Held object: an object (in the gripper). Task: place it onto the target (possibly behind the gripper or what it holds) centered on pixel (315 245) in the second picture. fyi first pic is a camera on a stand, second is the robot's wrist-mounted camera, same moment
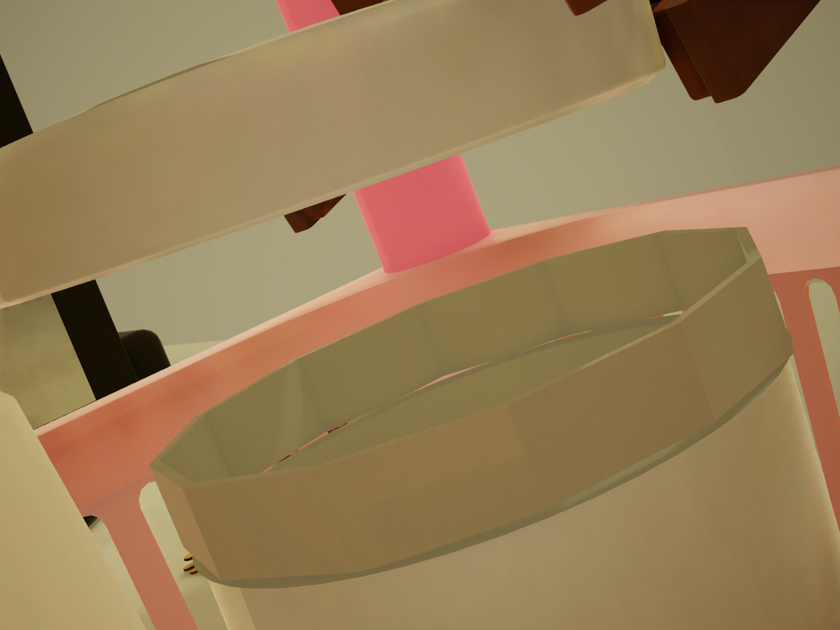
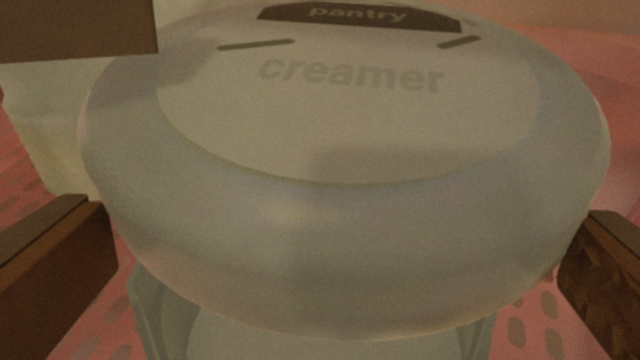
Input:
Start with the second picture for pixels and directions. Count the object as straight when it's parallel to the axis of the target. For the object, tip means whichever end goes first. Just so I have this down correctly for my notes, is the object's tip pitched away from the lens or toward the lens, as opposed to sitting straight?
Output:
Away
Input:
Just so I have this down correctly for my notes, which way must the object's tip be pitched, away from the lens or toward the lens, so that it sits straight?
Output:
Toward
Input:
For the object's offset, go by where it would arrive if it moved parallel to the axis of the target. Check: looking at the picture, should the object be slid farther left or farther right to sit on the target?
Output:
Farther left
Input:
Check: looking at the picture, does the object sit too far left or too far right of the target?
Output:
Too far right
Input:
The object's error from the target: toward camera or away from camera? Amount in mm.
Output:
Away from camera, 6.4 mm.
